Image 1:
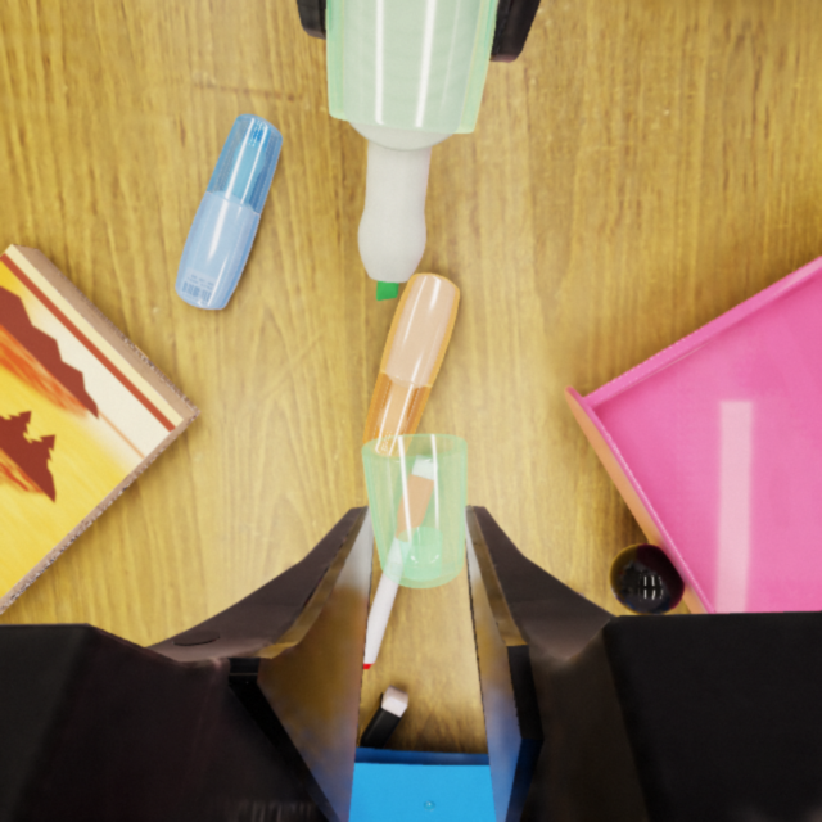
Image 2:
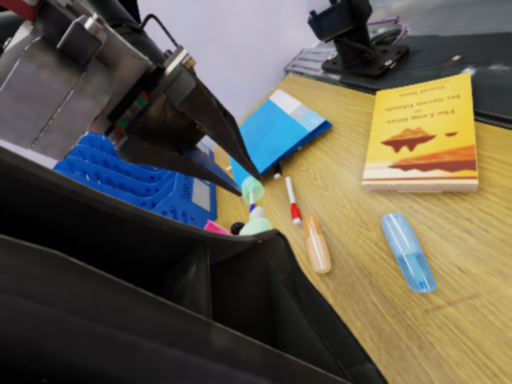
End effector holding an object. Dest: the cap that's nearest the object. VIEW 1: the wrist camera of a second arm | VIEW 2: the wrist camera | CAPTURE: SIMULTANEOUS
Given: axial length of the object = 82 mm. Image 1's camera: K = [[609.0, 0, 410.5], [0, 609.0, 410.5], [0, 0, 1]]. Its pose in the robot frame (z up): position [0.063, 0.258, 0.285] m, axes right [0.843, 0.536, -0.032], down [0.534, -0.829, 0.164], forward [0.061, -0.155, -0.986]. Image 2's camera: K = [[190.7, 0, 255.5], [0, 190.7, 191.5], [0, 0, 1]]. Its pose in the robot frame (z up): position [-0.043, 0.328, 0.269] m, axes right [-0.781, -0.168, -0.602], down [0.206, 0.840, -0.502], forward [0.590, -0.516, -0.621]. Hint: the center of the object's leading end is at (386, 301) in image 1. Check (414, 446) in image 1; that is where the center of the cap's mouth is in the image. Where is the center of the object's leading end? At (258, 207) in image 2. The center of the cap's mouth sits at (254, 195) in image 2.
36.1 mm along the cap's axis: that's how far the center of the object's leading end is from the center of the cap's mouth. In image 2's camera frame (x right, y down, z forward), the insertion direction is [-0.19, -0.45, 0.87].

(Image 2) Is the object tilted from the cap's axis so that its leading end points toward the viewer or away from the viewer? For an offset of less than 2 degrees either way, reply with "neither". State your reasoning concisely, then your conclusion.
Leading end at (258, 207)
30 mm back along its center line: (255, 227)
If it were straight, that would be at (267, 228)
The difference has a component of 4.4 px toward the viewer
At about 1.1 px/mm, that's 4.4 / 1.1 = 4.0 mm
Its rear end leans asin(4.0 / 30) = 8° that way, so its leading end points away from the viewer
Answer: away
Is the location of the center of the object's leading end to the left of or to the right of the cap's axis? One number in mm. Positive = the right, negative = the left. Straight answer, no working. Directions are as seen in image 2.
-0.1
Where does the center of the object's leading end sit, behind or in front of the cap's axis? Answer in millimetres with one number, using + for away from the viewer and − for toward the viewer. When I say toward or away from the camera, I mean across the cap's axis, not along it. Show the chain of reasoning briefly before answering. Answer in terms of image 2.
Image 2: leading end at (258, 207), cap at (254, 195)
Image 1: leading end at (386, 301), cap at (414, 446)
Let g be the gap along the axis, d the offset away from image 2's camera, and s the offset to the right in image 2
s ≈ -0.1 mm
In image 2 it looks 10.4 mm out along the axis: 0.5 g + 0.87 d = 10.4
In image 1 it looks 29.6 mm out along the axis: 0.91 g + 0.37 d + 0.18 s = 29.6
Solving: g = 36.1 mm, d = -8.8 mm
Answer: -8.8
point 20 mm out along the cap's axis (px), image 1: (408, 365)
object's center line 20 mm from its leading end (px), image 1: (395, 201)
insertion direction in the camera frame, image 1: [0.06, 0.93, 0.36]
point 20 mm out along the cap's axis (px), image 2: (258, 205)
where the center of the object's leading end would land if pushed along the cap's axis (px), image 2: (251, 188)
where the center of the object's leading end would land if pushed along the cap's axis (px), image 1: (398, 461)
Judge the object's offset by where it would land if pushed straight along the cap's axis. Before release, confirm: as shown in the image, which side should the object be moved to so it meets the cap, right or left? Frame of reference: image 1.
Right
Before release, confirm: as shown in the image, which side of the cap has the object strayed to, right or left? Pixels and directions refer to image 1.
Left
